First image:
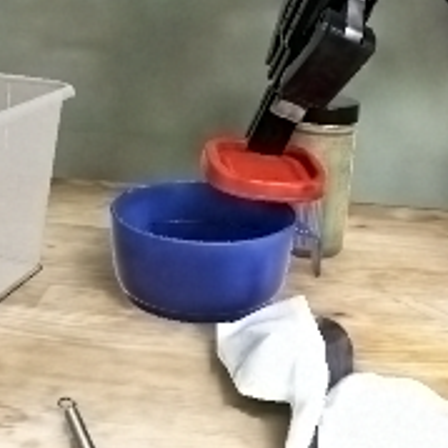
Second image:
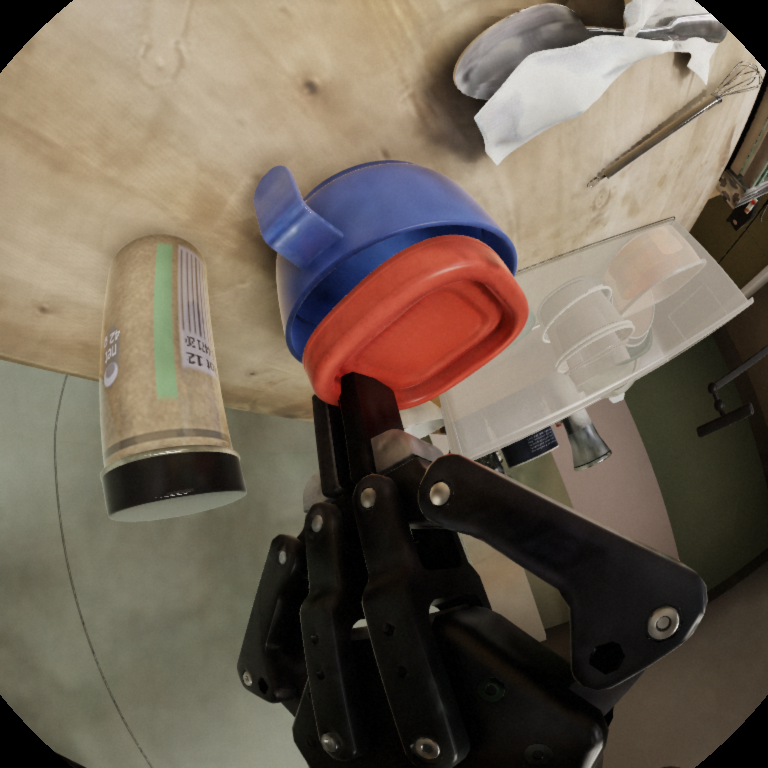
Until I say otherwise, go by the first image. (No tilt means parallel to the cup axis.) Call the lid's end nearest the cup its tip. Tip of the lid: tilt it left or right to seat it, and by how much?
Right by 5°

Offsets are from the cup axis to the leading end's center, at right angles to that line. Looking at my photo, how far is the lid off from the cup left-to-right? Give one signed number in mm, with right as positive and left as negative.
+30.6 mm

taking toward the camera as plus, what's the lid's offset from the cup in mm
+6.2 mm

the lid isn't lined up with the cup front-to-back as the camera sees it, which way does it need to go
back, away from the camera

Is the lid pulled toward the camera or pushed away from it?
pulled

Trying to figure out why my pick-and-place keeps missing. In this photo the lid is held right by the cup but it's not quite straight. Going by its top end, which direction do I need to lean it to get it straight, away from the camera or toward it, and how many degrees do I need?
Away from the camera, 5°

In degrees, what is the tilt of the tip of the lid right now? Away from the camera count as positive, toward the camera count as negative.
+5°

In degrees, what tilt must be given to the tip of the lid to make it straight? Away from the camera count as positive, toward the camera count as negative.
-5°
